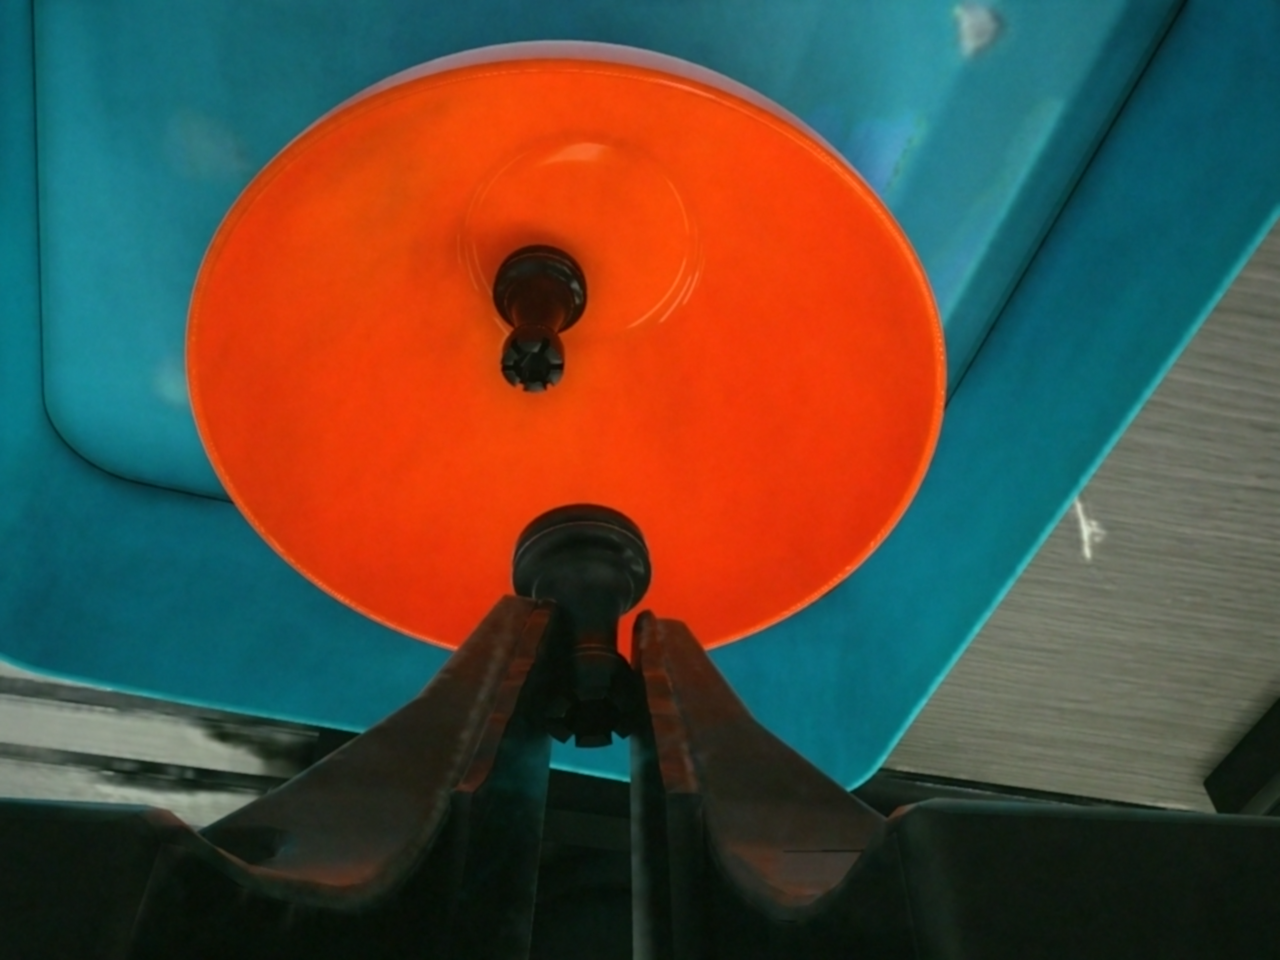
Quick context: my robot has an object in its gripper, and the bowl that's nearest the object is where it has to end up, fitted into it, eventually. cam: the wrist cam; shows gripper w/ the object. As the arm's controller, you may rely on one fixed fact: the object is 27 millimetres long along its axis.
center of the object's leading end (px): (580,551)
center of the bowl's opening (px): (568,426)
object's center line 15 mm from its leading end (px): (586,637)
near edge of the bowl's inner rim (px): (587,74)
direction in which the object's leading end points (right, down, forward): [-0.09, -0.64, 0.76]
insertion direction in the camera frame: [0.00, -0.66, 0.75]
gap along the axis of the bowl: 32.9 mm
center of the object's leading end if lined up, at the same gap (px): (558,582)
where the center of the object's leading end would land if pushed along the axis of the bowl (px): (587,396)

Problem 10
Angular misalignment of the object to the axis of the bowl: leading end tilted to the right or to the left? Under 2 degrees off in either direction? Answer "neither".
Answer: left

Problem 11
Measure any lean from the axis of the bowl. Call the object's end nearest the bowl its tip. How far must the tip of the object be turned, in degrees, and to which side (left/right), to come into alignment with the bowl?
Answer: 5 degrees, right

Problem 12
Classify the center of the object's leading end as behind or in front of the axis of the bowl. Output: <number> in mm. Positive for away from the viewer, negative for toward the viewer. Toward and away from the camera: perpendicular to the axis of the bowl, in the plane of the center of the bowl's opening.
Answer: -6.0

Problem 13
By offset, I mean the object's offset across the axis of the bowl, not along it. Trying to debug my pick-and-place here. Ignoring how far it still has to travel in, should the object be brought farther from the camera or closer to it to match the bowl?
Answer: Farther
